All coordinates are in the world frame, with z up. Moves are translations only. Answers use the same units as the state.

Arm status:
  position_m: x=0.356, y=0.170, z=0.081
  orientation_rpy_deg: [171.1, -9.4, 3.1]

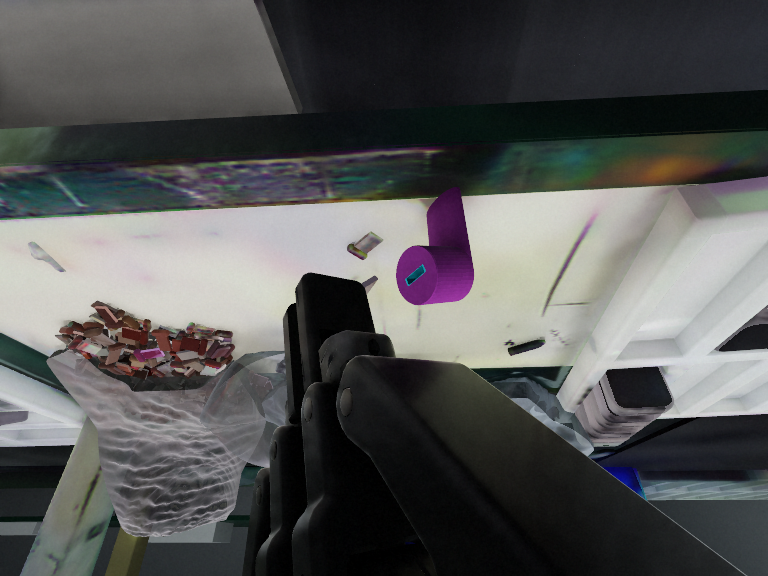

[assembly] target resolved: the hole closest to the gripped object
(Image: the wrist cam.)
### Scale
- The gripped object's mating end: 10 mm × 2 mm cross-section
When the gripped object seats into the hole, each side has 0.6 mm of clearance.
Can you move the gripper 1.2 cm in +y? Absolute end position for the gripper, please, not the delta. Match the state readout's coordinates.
x=0.356, y=0.182, z=0.081
